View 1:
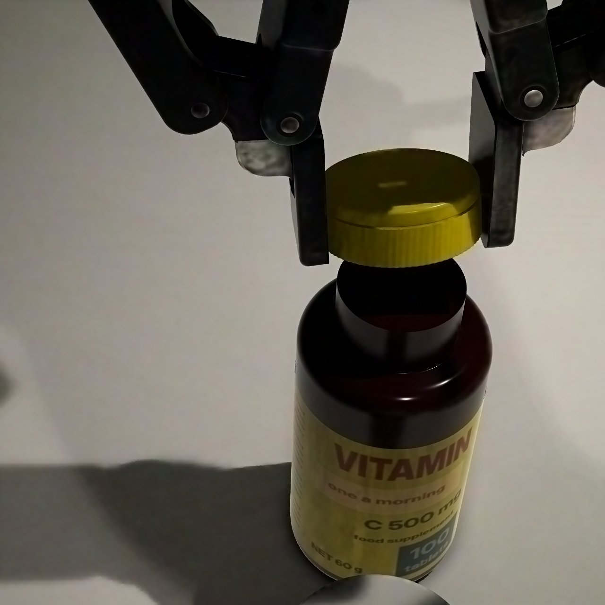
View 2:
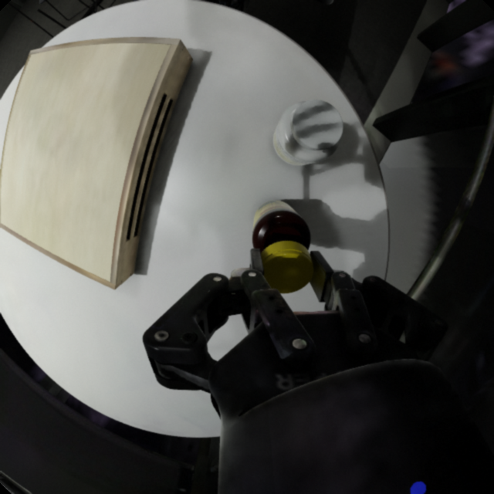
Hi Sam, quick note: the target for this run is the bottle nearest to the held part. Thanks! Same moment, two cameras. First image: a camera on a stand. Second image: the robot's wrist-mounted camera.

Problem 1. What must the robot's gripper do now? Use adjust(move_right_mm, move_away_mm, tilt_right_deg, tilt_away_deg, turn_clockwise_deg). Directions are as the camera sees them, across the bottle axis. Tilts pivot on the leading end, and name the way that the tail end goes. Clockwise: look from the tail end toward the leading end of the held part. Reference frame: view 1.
adjust(1.9, -8.9, 8, -18, 0)
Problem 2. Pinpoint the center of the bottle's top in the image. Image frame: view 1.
(401, 283)
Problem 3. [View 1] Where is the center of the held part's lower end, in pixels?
(400, 231)
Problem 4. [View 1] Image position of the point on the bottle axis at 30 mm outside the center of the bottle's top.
(413, 192)
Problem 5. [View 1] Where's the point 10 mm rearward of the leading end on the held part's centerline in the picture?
(398, 194)
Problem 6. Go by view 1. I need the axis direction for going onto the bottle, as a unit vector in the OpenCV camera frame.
[-0.03, 0.68, 0.74]
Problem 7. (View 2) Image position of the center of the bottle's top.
(284, 247)
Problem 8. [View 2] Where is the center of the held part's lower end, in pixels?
(284, 262)
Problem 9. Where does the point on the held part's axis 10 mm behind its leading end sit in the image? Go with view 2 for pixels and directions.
(286, 271)
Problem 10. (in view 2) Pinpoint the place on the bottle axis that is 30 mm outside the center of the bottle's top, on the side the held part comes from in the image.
(289, 260)
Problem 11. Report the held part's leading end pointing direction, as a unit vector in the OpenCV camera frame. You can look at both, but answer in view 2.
[-0.01, -0.60, 0.80]
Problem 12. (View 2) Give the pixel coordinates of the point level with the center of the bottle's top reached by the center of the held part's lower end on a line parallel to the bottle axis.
(283, 258)
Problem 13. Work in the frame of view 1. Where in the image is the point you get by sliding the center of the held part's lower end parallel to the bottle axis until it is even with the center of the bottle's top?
(397, 256)
